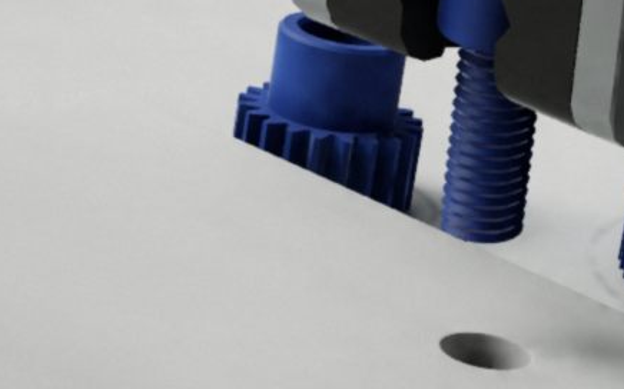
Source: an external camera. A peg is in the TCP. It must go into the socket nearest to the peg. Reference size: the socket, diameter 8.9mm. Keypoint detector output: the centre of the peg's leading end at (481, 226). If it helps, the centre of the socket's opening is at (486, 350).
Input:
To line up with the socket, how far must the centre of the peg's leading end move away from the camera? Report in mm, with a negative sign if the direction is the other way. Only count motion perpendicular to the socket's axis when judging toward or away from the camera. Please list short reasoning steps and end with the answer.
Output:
Lower end at (481, 226), socket at (486, 350)
Gap along the axis ≈ 11.0 mm
Pushed straight in, it lands at (463, 328)
Its miss has a component of 17.4 px away from the camera
Scale that way ≈ 3.66 px/mm
Offset = 17.4 / 3.66 = 4.8 mm
Answer: -4.8
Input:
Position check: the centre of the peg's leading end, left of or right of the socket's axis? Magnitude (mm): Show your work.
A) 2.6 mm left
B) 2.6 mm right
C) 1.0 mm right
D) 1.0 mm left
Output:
Lower end at (481, 226), socket at (486, 350)
Gap along the axis ≈ 11.0 mm
Pushed straight in, it lands at (463, 328)
Its miss has a component of 26.8 px left
Scale that way ≈ 10.15 px/mm
Offset = 26.8 / 10.15 = 2.6 mm
Answer: A
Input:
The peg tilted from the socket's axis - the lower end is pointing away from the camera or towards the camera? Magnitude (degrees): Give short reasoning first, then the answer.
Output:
If it were straight, the peg would be seen about 71° from end-on
It's seen about 66° from end-on
Its tail end leans 71 - 66 = 5° towards the camera, so its lower end points away from the camera
Answer: away, 5°
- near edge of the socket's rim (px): (483, 366)
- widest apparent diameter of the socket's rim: 92 px
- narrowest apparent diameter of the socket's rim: 33 px
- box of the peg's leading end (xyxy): [438, 208, 523, 244]
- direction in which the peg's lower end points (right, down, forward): [-0.15, 0.89, 0.43]
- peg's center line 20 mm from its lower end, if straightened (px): (515, 33)
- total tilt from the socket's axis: 6°
